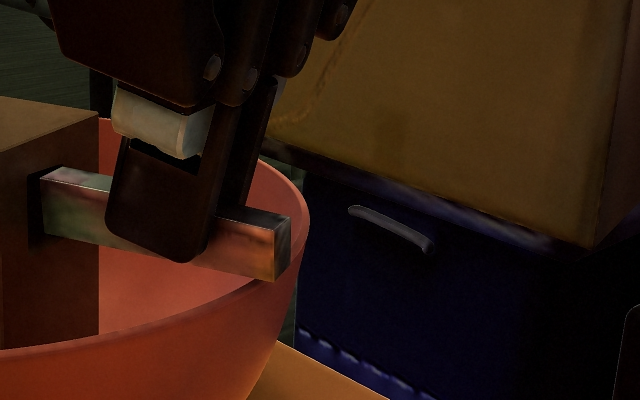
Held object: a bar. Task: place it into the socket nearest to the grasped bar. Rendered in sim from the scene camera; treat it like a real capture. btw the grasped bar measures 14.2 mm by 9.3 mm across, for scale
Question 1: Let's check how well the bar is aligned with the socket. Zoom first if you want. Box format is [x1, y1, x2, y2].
[0, 90, 260, 350]
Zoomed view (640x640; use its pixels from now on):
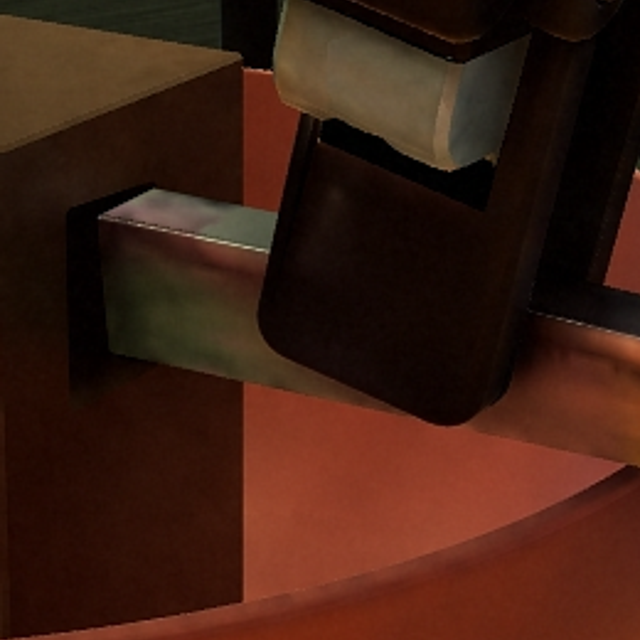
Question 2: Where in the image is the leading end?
x=128, y=266
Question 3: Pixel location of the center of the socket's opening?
x=114, y=290
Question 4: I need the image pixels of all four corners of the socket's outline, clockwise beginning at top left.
x=65, y=211, x=157, y=170, x=159, y=365, x=70, y=414
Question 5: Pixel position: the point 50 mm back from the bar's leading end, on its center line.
x=619, y=372
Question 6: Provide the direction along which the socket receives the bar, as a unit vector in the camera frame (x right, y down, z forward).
[-0.93, -0.17, 0.31]
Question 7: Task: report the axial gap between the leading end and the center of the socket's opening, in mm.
1.9 mm
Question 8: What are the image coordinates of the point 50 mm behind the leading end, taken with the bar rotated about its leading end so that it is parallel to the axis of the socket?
x=623, y=362
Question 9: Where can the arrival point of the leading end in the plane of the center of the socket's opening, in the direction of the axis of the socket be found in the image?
x=111, y=263
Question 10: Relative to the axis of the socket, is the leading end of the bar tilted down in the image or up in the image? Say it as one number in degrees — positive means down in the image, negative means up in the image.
-1
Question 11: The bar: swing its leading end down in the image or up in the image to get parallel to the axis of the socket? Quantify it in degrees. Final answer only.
down, 1 degree
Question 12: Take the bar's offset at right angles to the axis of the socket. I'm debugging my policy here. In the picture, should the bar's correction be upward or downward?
Downward
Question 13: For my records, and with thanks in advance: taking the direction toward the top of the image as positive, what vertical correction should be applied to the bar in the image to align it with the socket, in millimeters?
-2.5 mm
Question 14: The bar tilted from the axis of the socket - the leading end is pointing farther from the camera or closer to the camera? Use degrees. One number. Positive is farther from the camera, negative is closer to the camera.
0
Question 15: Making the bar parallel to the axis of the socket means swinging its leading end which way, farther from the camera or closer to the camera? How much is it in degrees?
0 degrees
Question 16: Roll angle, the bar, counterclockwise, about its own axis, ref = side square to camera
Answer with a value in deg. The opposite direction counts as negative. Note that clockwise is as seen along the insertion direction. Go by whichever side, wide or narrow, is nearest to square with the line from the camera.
30
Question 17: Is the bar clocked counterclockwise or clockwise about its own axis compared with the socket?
counterclockwise
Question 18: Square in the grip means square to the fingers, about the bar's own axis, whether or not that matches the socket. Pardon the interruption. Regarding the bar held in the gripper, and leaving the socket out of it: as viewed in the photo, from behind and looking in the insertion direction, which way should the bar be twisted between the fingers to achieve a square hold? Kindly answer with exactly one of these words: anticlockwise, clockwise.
clockwise
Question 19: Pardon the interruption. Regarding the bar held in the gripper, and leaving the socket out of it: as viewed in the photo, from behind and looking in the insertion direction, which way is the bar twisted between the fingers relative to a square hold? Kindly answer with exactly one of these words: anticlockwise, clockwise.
anticlockwise
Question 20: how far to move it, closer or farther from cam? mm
farther, 1.5 mm
